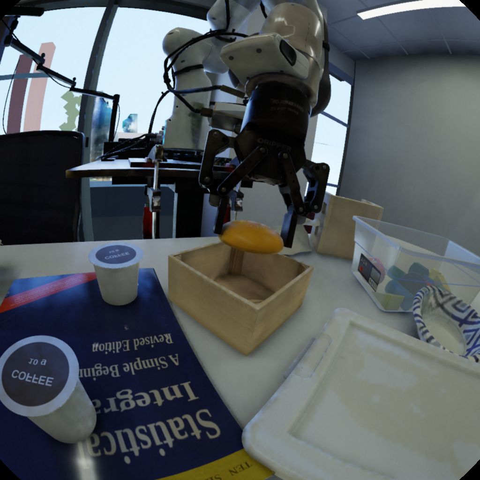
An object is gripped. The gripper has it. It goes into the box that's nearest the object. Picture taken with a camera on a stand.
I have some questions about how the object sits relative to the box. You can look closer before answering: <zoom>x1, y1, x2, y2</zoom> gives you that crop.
<zoom>100, 150, 360, 410</zoom>
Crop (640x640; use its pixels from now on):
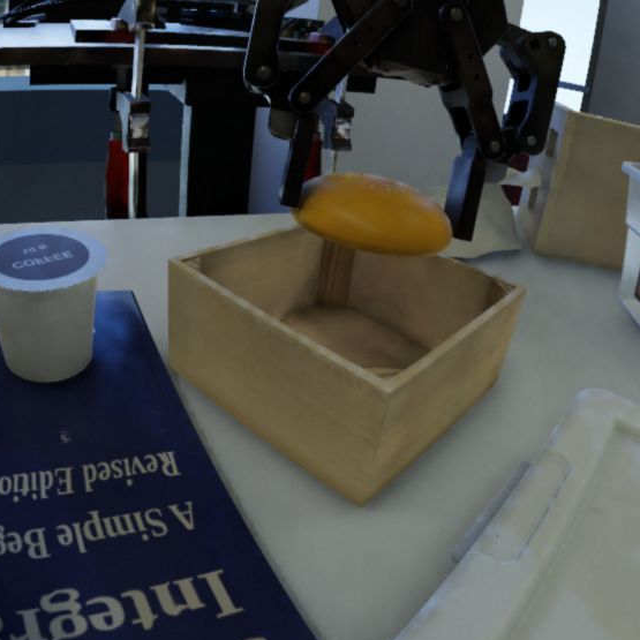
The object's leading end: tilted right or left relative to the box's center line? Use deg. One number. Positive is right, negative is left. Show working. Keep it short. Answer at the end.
Leading end at (369, 227)
20 mm back along its center line: (378, 185)
If it were straight, that would be at (375, 185)
The difference has a component of 2.8 px right
At about 2.28 px/mm, that's 2.8 / 2.28 = 1.2 mm
Its tail end leans asin(1.2 / 20) = 3° that way, so its leading end points left
So: -3
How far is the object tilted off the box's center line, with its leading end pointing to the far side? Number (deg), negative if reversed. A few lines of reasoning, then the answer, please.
If it were straight, the object would be seen about 70° from end-on
It's seen about 73° from end-on
Its tail end leans 73 - 70 = 3° to the far side, so its leading end points to the near side
So: -3
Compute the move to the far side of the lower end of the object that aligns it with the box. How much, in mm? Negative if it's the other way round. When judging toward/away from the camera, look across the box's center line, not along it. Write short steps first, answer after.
Leading end at (369, 227), box at (357, 276)
Gap along the axis ≈ 31.1 mm
Pushed straight in, it lands at (359, 289)
Its miss has a component of 12.0 px to the near side
Scale that way ≈ 0.9 px/mm
Offset = 12.0 / 0.9 = 13.3 mm
So: 13.3
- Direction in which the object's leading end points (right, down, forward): [-0.20, 0.94, 0.28]
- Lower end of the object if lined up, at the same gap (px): (367, 217)
